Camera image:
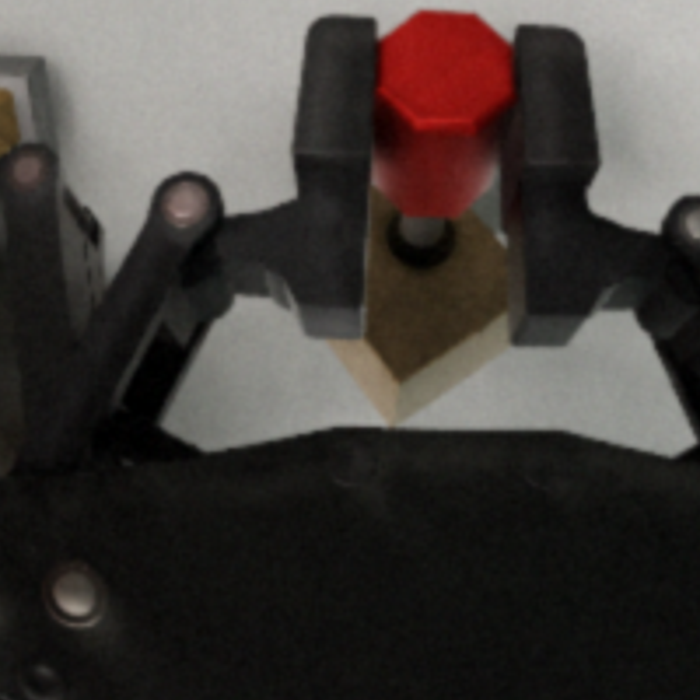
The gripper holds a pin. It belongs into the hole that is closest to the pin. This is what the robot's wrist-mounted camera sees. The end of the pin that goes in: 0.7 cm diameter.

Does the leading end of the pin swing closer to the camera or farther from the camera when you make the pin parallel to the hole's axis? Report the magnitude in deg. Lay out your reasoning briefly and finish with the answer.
If it were straight, the pin would be seen about 29° from end-on
It's seen about 19° from end-on
Its rear end leans 29 - 19 = 10° closer to the camera, so its leading end points farther from the camera
Answer: closer, 10°
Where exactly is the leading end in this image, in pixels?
(421, 230)
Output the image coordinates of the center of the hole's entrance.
(421, 236)
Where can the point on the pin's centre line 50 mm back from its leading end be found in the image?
(444, 86)
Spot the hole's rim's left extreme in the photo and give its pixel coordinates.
(386, 231)
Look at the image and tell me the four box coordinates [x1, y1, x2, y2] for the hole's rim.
[385, 206, 456, 268]
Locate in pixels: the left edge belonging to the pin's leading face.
(401, 226)
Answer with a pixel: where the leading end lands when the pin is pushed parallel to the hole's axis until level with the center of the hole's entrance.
(420, 236)
